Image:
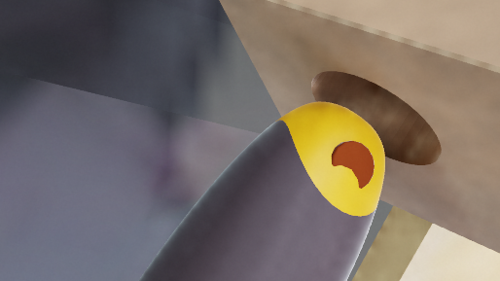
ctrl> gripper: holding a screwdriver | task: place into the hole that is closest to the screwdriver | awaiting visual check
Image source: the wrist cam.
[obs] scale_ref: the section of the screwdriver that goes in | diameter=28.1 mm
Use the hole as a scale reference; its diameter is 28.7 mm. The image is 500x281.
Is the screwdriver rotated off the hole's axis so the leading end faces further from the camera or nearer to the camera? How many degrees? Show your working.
If it were straight, the screwdriver would be seen about 68° from end-on
It's seen about 68° from end-on
Its back end leans 68 - 68 = 0°
=> 0 degrees
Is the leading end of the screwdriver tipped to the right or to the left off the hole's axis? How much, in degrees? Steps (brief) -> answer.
Leading end at (351, 120)
30 mm back along its center line: (262, 255)
If it were straight, that would be at (262, 255)
The difference has a component of 0.3 px to the left
At about 5.81 px/mm, that's 0.3 / 5.81 = 0.1 mm
Its back end leans asin(0.1 / 30) = 0° that way
=> 0 degrees
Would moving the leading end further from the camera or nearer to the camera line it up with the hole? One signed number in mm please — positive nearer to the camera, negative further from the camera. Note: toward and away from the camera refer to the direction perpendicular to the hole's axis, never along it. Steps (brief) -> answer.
Leading end at (351, 120), hole at (374, 120)
Gap along the axis ≈ 4.9 mm
Pushed straight in, it lands at (364, 100)
Its miss has a component of 11.2 px nearer to the camera
Scale that way ≈ 2.12 px/mm
Offset = 11.2 / 2.12 = 5.3 mm
=> -5.3
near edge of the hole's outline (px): (392, 93)
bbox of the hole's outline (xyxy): [311, 71, 441, 165]
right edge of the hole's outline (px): (437, 160)
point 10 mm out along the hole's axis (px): (347, 160)
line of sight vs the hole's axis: 67 degrees
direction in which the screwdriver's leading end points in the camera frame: [0.54, -0.78, 0.32]
